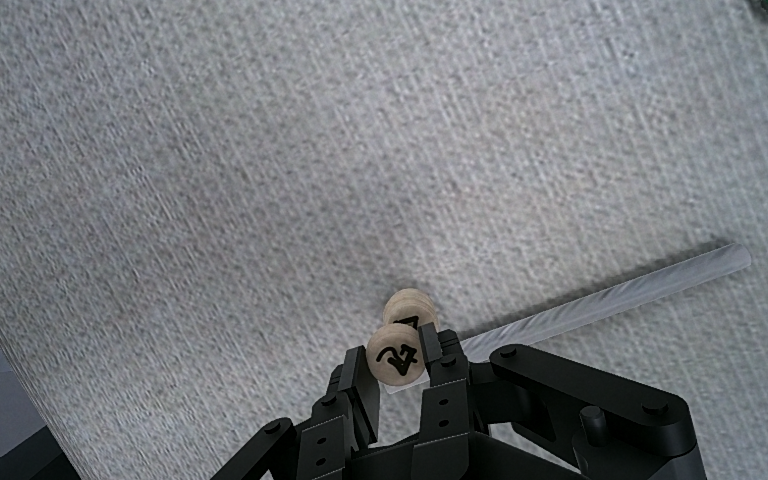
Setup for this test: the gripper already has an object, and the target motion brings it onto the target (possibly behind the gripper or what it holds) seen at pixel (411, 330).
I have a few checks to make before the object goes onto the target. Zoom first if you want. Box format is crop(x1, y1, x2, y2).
crop(340, 280, 460, 400)
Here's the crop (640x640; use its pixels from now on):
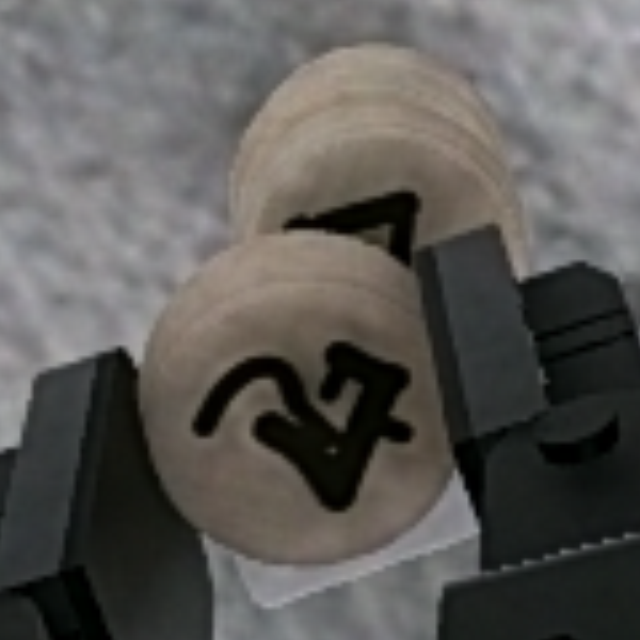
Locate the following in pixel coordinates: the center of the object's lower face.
(301, 363)
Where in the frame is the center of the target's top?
(382, 268)
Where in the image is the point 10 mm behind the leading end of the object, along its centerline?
(306, 426)
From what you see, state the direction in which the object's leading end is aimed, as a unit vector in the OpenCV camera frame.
[-0.01, -0.26, 0.97]
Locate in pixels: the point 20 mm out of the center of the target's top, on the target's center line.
(386, 352)
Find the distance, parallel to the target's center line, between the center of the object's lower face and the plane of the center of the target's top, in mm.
16 mm
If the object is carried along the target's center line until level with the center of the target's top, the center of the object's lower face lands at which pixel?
(304, 293)
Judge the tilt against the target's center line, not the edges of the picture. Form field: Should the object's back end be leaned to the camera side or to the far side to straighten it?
The back end should be leaned 7° to the camera side.
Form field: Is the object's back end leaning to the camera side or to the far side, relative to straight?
The back end leans 7° to the far side.
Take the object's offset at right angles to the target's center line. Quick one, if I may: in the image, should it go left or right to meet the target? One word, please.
right
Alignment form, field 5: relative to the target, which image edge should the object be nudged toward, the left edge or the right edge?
Right edge
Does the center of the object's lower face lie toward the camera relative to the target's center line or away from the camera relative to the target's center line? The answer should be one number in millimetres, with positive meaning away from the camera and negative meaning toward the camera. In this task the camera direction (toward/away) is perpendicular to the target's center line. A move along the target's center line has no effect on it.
2
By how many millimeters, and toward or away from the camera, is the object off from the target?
2 mm away from the camera.
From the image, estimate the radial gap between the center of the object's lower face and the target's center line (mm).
7 mm
